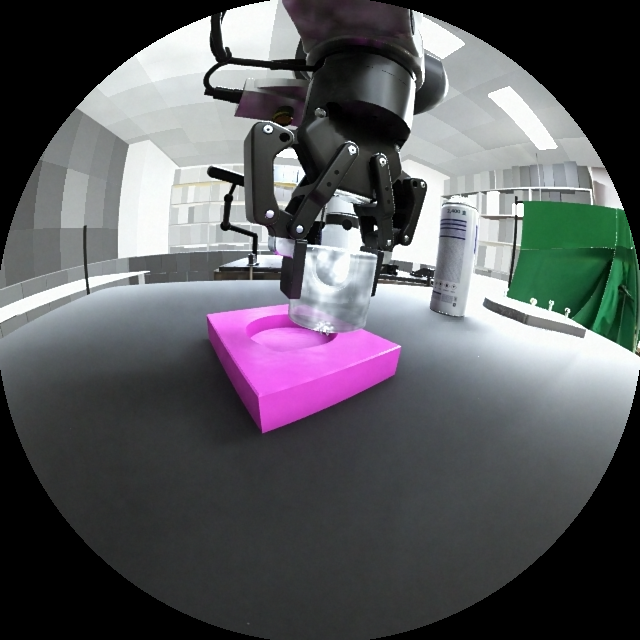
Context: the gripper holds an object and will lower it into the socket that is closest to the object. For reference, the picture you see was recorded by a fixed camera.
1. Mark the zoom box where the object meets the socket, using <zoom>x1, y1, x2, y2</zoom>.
<zoom>190, 200, 430, 440</zoom>
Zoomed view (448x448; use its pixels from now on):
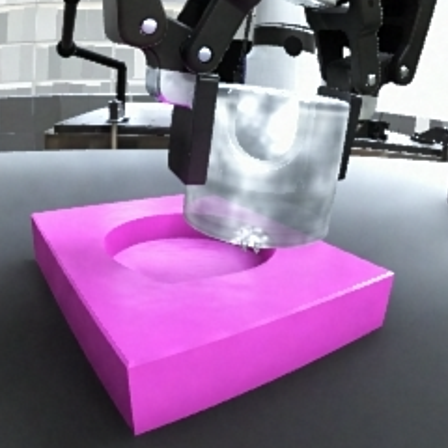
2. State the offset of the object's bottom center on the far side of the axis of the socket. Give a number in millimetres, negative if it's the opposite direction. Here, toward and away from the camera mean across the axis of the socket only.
21
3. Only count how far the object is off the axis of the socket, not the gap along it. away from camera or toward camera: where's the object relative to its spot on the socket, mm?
away from camera, 21 mm
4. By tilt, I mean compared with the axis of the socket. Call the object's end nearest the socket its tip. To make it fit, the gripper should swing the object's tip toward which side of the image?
Right
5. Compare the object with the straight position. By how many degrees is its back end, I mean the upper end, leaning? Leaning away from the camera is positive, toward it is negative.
-2.6°
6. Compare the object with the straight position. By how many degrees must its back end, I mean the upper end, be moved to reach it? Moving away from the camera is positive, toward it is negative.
+2.6°
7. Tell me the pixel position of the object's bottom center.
[254, 219]
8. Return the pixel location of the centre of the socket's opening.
[187, 241]
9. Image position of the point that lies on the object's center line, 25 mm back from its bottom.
[263, 157]
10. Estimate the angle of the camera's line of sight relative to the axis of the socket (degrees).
69.0
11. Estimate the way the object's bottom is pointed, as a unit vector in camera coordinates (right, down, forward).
[-0.12, 0.93, 0.35]
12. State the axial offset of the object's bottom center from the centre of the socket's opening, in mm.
3
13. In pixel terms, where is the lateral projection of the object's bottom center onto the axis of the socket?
[188, 233]
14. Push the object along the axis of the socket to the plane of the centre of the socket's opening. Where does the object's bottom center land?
[254, 226]
